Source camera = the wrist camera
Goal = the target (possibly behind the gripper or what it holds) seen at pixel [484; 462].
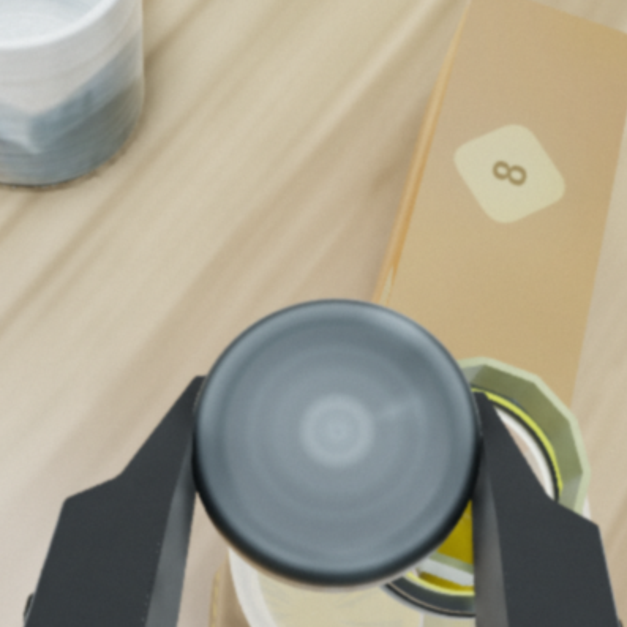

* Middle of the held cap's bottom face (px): (336, 450)
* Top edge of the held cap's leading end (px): (338, 317)
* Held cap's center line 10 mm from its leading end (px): (336, 436)
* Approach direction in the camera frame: [-0.20, 0.34, 0.92]
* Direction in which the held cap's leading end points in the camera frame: [-0.06, 0.29, 0.96]
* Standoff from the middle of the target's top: 6.0 mm
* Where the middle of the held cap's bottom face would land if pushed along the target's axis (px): (330, 460)
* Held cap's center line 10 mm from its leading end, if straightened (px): (346, 432)

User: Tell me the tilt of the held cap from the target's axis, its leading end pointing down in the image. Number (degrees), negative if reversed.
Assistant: -3

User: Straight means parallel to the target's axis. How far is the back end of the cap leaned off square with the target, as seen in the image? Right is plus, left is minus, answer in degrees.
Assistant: -8°

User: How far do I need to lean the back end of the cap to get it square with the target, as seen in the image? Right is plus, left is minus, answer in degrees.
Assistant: 8°
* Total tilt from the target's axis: 8°
